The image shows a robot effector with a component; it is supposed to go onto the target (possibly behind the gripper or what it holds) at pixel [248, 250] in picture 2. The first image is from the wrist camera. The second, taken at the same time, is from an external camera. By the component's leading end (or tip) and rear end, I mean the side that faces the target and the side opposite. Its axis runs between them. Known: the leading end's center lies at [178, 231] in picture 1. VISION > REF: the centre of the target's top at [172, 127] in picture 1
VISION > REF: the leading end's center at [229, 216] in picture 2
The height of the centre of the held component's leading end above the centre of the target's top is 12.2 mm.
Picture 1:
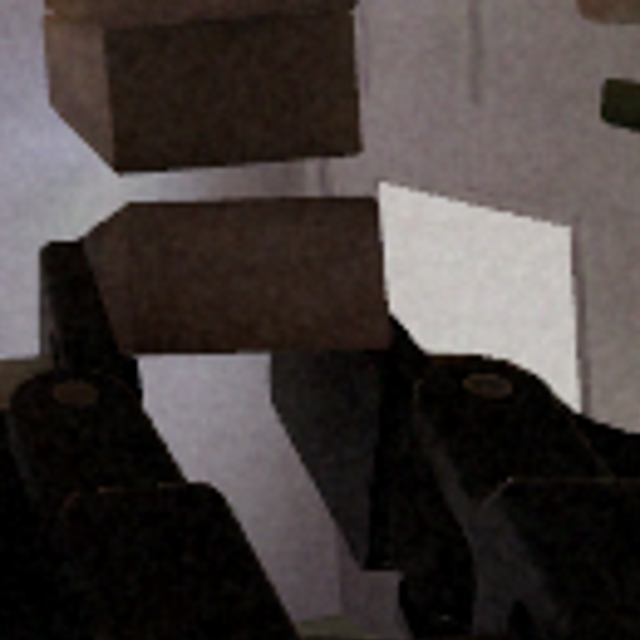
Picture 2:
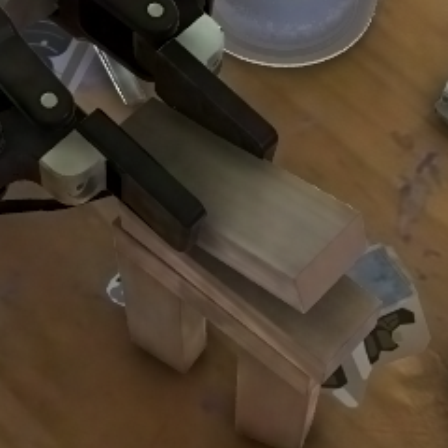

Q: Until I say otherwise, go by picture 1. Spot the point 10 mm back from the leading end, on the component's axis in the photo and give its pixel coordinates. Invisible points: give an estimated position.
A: [184, 314]

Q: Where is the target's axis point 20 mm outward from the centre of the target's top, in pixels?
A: [184, 283]

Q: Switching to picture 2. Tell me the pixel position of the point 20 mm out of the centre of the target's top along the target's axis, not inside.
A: [250, 210]

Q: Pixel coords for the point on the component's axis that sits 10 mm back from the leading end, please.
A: [221, 191]

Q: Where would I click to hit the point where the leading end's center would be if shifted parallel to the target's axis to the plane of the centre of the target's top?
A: [229, 240]

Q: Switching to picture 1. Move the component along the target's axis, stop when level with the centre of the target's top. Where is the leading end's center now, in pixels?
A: [171, 133]

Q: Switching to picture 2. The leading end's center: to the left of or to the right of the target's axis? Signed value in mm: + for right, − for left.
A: -5.3

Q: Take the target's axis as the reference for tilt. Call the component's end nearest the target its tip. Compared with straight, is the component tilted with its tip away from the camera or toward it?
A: It's tilted with its tip toward the camera.

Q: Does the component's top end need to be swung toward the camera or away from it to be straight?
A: The top end needs to be swung toward the camera.

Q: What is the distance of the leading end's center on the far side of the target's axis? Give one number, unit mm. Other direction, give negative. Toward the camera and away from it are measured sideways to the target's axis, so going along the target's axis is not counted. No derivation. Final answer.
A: 2.9

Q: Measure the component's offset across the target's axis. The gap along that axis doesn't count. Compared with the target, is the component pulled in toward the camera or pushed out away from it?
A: Pushed out

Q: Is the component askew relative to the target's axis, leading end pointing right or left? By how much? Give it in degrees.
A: 14° right

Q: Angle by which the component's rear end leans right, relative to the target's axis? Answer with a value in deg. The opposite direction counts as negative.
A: -14

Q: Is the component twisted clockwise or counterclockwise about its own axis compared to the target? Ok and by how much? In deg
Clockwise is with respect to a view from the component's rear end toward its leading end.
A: 1° clockwise
